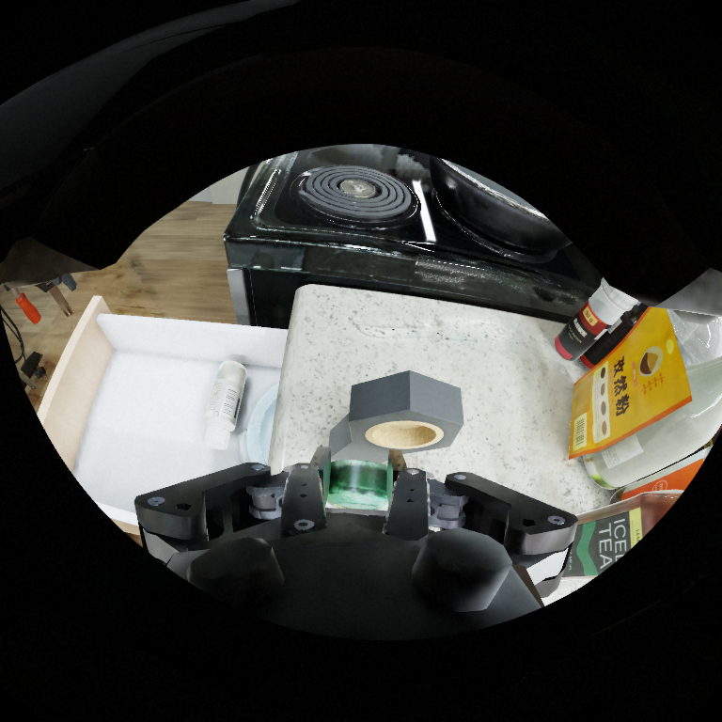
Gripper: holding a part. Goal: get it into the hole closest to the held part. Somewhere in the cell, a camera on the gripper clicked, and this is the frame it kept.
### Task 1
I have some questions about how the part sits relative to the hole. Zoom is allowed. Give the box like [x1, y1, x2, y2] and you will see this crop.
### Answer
[210, 330, 450, 570]
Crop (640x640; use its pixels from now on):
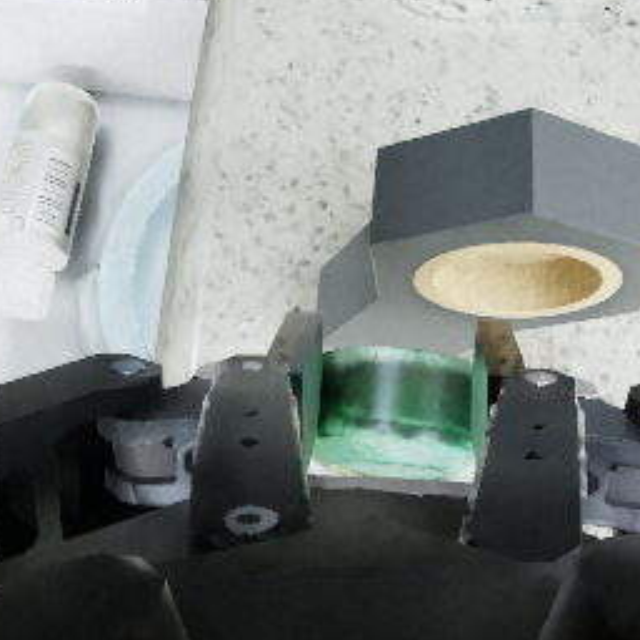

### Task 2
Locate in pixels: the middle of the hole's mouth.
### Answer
(517, 284)

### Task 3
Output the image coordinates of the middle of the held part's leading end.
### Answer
(398, 371)

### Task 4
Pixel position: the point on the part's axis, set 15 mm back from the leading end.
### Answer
(393, 438)

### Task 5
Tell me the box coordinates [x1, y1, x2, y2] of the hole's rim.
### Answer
[432, 251, 603, 311]

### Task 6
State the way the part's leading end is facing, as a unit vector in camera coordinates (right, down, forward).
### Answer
[0.07, -0.83, 0.55]

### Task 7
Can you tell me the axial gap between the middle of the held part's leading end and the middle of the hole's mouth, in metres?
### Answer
0.0266

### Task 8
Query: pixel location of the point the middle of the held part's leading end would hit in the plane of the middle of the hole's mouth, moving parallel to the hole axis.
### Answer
(405, 259)

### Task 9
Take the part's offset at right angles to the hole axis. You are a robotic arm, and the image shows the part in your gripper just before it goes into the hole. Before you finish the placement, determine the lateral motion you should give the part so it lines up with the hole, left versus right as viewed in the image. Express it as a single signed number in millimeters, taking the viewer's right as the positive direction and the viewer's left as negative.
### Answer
+26.7 mm

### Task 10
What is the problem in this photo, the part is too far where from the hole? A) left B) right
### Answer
A

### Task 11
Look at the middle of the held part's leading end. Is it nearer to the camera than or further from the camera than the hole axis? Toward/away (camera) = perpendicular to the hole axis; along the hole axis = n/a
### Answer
Nearer
